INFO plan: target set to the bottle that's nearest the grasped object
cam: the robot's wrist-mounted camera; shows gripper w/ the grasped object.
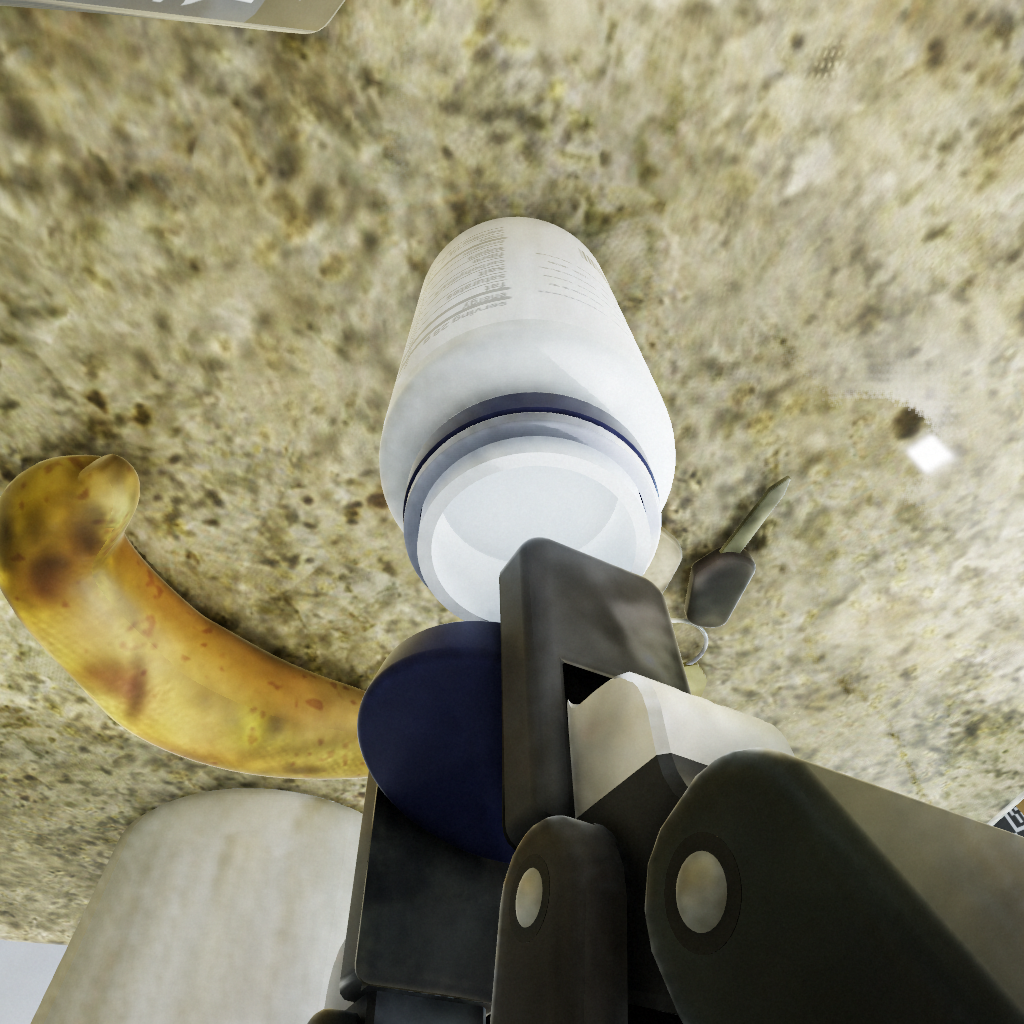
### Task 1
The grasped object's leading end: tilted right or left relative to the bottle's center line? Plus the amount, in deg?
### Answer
Right, 16°
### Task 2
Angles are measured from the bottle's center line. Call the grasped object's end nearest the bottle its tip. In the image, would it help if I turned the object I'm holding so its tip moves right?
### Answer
No
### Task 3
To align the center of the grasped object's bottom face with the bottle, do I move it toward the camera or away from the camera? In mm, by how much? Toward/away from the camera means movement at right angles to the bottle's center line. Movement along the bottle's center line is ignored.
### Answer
Toward, 18 mm
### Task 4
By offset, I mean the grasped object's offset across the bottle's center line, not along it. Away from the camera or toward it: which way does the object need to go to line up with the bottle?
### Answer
toward
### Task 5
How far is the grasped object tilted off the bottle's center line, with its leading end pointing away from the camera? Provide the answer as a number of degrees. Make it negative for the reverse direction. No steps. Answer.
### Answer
6
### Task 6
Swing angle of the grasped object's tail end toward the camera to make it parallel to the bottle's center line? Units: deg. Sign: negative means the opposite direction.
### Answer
-6
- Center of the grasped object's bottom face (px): [504, 733]
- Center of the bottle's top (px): [534, 553]
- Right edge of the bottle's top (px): [651, 548]
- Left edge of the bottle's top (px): [416, 559]
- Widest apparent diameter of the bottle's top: 234 px
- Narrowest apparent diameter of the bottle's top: 184 px
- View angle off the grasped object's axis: 49°
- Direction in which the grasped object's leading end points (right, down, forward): [0.25, -0.47, 0.85]
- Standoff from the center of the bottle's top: 16 mm
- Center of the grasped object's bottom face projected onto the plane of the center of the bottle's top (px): [503, 646]
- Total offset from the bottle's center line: 19 mm
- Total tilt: 17°
